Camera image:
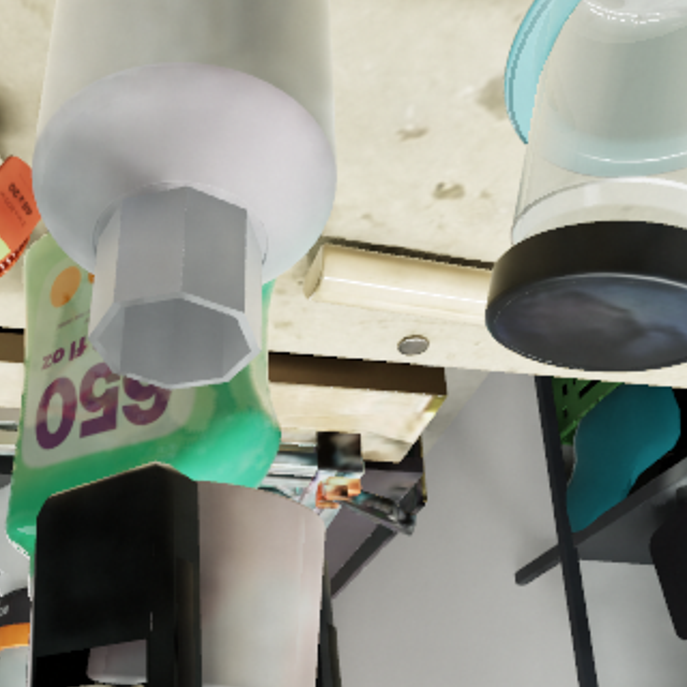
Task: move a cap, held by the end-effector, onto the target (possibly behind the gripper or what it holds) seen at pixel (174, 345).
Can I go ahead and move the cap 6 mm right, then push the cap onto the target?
No. That move goes the wrong way. Swing the cap's tail end 4 degrees right and 5 degrees towards the camera, pivoting on its leading end. Move the cap 6 mm left. Then guide it straight on.
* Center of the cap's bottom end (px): (209, 517)
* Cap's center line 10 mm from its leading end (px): (202, 586)
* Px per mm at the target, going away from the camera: 3.6
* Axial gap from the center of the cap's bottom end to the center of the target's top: 29 mm
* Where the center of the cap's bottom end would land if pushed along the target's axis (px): (215, 346)
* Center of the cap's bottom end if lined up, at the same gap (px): (165, 516)
